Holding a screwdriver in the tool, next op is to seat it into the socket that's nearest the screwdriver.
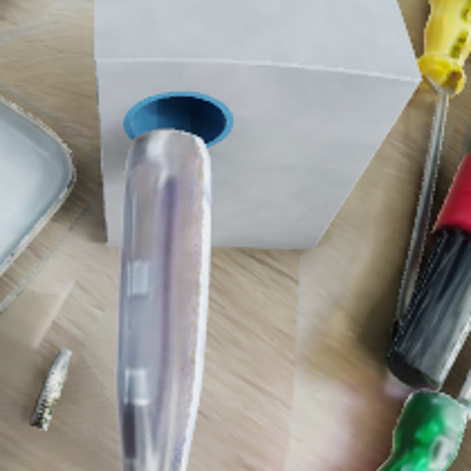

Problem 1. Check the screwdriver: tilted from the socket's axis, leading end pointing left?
No
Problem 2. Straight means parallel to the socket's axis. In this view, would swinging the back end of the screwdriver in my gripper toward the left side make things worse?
Yes
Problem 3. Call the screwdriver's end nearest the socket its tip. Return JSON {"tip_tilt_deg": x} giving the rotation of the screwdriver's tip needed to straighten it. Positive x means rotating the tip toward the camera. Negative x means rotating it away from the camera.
{"tip_tilt_deg": -10}
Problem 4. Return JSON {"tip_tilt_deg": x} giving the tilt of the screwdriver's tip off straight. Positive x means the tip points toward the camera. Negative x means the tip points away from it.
{"tip_tilt_deg": 10}
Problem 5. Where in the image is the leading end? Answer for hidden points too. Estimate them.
x=169, y=138
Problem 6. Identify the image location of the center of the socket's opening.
x=178, y=124
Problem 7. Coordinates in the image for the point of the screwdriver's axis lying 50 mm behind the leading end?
x=159, y=382
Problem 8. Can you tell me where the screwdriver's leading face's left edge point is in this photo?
x=132, y=138
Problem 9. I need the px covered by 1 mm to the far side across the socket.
2.7
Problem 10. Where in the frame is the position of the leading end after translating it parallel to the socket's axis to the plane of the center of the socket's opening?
x=168, y=124
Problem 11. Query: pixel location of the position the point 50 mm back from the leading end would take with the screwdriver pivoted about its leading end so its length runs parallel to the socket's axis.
x=181, y=376
